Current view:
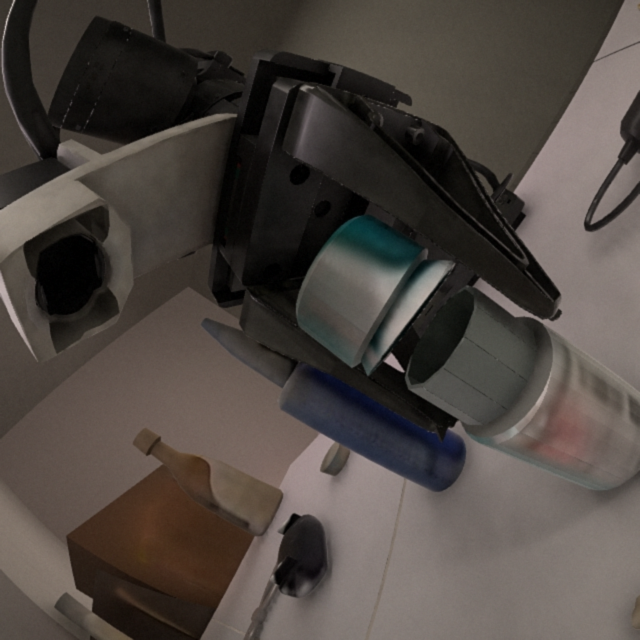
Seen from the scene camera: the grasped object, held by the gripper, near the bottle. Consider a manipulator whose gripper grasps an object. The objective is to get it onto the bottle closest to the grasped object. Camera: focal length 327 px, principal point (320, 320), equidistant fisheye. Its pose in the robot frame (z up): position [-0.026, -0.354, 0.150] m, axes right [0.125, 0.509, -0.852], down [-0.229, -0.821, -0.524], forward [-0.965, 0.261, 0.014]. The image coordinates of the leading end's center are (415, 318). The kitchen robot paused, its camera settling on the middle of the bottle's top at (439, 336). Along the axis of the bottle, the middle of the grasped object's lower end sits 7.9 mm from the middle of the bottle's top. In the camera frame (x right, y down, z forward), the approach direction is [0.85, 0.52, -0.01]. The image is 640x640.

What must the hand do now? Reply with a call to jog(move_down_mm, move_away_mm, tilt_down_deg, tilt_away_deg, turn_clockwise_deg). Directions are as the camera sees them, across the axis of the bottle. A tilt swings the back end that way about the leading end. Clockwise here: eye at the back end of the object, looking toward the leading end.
jog(0.5, -0.7, 5, -15, 0)

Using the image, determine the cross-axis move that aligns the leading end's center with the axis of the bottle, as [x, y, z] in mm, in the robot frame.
[0.4, -0.7, 0.0]

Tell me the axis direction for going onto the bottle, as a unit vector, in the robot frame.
[0.00, 0.00, -1.00]
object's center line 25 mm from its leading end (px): (339, 260)
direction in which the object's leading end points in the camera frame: [0.75, 0.62, -0.25]
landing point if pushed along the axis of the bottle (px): (439, 334)
